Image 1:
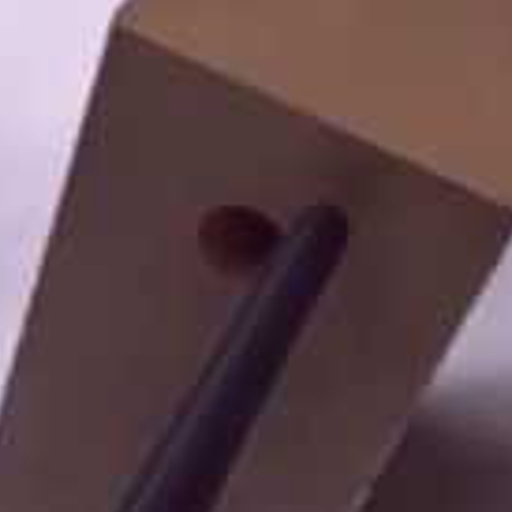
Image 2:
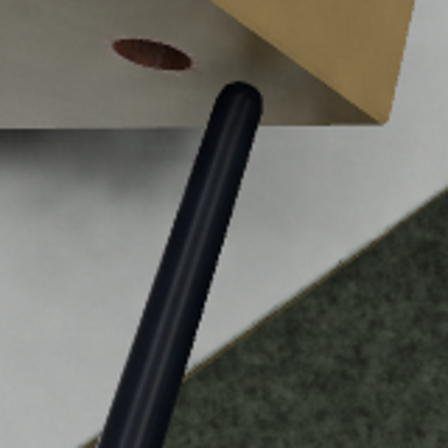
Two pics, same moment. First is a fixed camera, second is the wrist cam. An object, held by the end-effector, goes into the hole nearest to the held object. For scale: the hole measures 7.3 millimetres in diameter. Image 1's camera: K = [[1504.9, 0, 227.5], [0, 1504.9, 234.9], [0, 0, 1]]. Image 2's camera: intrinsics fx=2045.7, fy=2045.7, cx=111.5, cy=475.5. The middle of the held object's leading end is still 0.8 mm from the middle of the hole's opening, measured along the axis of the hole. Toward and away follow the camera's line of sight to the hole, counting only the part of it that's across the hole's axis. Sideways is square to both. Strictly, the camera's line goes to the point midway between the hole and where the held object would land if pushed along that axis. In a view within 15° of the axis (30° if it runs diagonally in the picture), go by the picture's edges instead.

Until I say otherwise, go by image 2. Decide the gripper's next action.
Swing the object's back end 4.7 deg right, pivoting on its leading end. Move the object 8.7 mm left. Then push it straight in.
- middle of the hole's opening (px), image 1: (242, 243)
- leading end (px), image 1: (330, 214)
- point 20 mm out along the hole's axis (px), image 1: (147, 412)
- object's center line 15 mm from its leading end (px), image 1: (256, 349)
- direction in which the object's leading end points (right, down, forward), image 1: [0.38, -0.61, 0.70]
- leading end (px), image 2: (245, 84)
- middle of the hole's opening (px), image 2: (152, 54)
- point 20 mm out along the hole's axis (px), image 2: (102, 268)
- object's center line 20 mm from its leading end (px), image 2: (178, 295)
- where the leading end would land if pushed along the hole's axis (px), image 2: (247, 75)
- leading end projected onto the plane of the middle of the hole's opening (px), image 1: (333, 208)
